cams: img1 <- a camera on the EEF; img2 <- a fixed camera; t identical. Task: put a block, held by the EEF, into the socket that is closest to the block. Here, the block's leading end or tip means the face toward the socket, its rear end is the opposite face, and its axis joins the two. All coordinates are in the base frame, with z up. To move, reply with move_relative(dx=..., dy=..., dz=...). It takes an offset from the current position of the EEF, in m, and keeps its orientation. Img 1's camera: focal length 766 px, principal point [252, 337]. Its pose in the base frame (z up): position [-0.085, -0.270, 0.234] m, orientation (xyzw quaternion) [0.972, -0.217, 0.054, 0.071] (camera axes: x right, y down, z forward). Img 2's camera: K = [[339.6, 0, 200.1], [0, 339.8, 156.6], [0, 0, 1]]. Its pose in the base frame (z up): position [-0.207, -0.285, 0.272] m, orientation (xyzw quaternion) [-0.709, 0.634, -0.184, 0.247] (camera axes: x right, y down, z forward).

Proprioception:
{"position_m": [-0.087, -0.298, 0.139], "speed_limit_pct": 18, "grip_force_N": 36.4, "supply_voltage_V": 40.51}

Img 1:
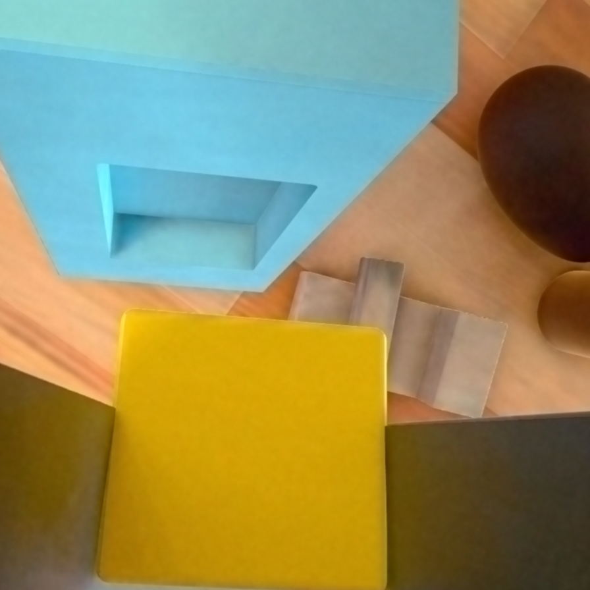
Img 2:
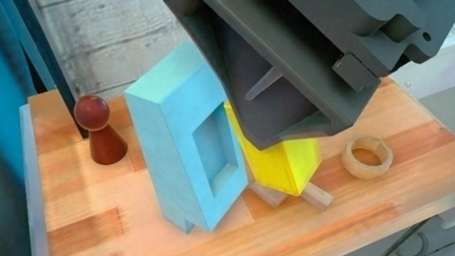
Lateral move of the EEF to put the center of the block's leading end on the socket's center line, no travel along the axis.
move_relative(dx=-0.008, dy=-0.002, dz=-0.025)

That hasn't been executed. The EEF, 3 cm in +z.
move_relative(dx=0.000, dy=0.000, dz=0.030)
